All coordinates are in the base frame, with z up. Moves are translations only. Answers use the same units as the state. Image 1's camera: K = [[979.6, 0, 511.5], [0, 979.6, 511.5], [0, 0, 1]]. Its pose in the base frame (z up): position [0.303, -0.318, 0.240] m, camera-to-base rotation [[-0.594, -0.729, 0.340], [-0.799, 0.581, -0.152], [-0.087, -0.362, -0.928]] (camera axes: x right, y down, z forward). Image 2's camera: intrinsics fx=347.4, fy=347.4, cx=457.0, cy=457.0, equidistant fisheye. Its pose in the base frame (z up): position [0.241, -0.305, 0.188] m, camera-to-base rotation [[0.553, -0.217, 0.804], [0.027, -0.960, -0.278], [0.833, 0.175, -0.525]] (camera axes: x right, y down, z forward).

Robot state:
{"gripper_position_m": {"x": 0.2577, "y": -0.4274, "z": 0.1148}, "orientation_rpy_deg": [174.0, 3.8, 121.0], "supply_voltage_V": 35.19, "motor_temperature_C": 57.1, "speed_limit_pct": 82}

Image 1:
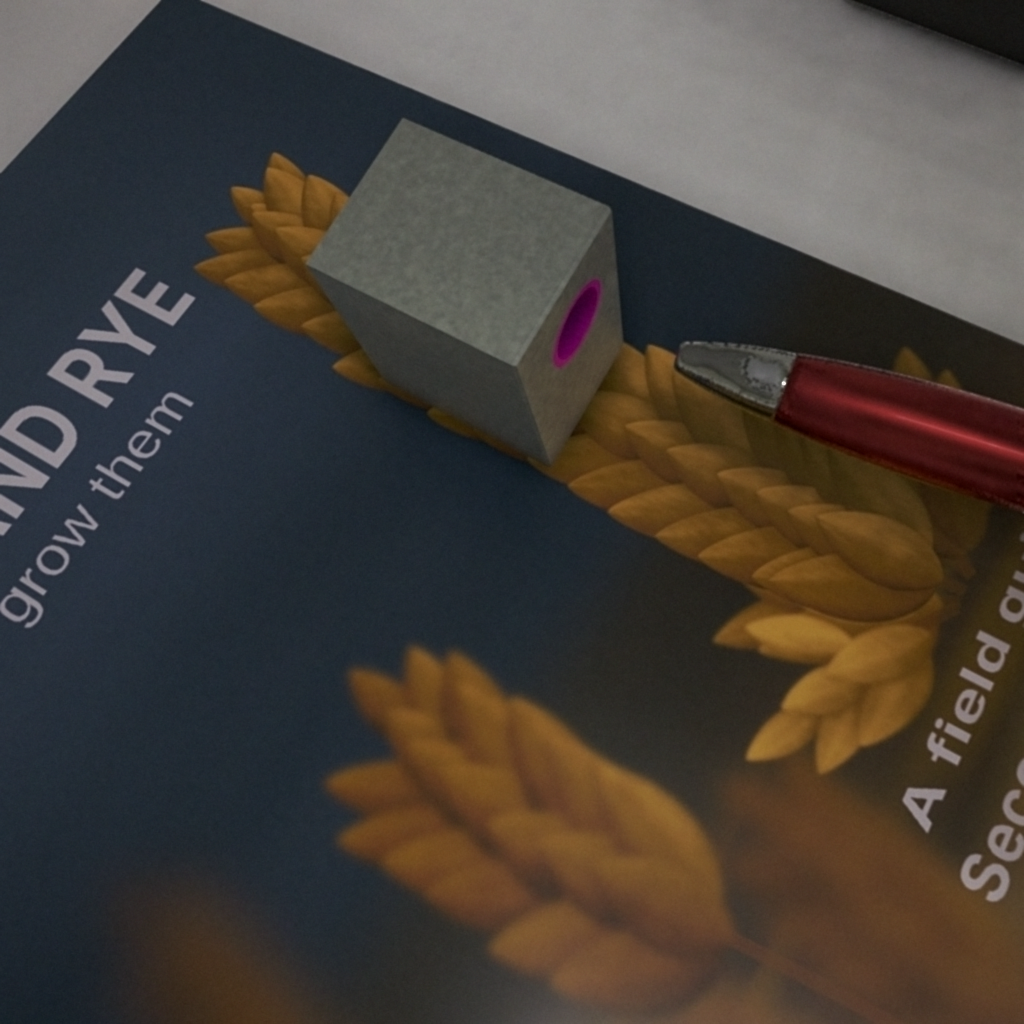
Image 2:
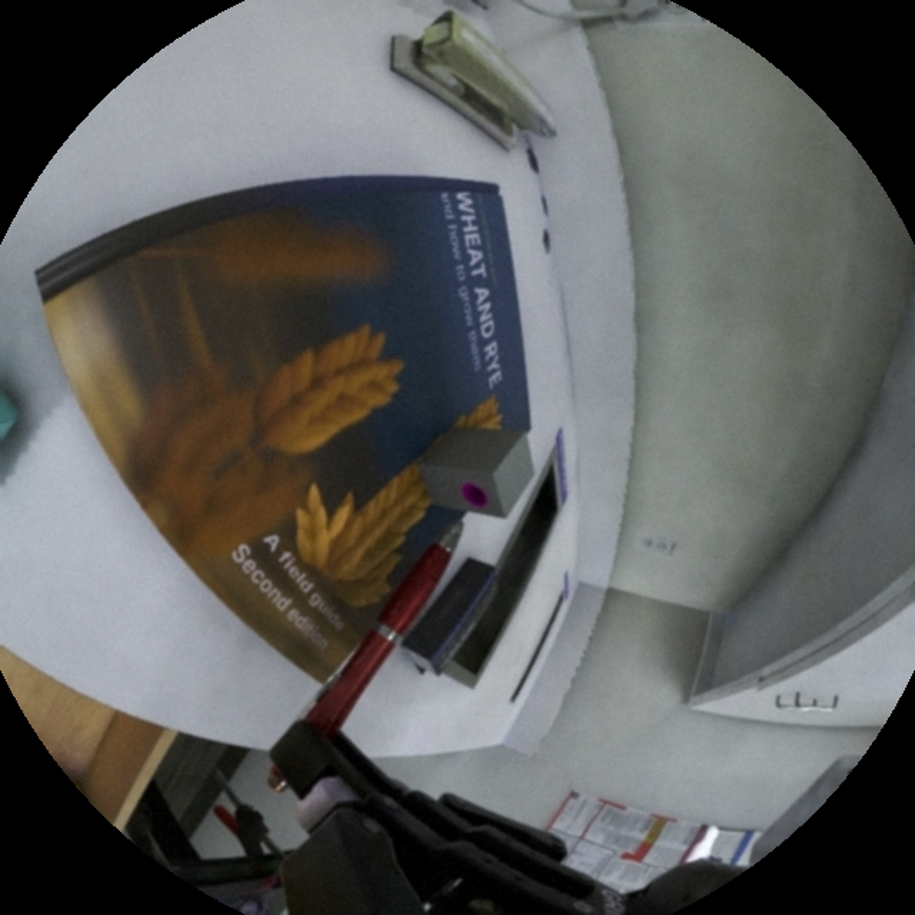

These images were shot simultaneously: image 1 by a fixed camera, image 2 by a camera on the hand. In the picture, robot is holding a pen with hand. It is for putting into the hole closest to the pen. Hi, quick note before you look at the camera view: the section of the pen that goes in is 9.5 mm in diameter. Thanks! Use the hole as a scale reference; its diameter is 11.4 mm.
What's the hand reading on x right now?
0.2577
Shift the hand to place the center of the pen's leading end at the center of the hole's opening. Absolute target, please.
{"x": 0.2715, "y": -0.4205, "z": 0.1130}
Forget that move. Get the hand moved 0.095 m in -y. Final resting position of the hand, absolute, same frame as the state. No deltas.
{"x": 0.2577, "y": -0.5224, "z": 0.1148}
